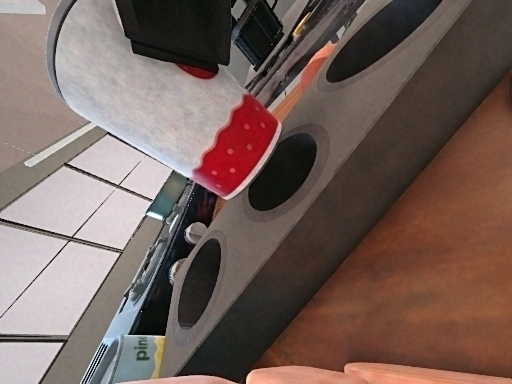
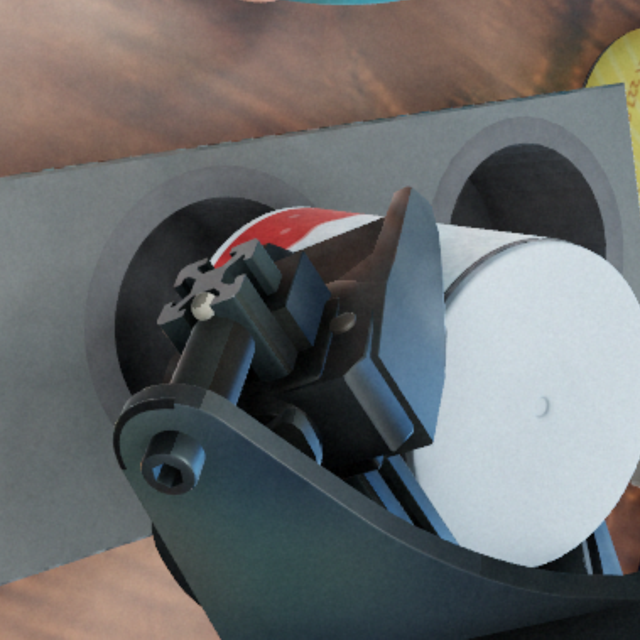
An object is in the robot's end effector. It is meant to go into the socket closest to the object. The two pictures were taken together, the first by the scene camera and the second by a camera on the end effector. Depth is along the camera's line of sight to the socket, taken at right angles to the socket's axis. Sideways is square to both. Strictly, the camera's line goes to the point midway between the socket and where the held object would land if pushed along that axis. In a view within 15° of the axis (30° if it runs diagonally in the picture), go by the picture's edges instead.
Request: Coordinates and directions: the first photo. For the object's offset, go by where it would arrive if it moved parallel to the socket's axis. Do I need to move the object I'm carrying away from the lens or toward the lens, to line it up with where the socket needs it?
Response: I need to move it toward the lens.

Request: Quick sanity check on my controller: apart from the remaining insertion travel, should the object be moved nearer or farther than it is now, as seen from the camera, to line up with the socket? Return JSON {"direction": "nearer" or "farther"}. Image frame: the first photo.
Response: {"direction": "nearer"}

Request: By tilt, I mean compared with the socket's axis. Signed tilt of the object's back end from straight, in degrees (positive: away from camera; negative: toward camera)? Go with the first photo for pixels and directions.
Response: +6°

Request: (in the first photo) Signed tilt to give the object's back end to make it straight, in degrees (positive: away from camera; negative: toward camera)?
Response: -6°

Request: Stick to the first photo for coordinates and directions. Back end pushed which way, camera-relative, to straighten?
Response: Toward the camera.

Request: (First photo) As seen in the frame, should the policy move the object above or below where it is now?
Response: Above

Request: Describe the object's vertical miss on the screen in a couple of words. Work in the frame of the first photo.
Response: Too far down

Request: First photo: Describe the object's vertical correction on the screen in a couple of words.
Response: Move it up
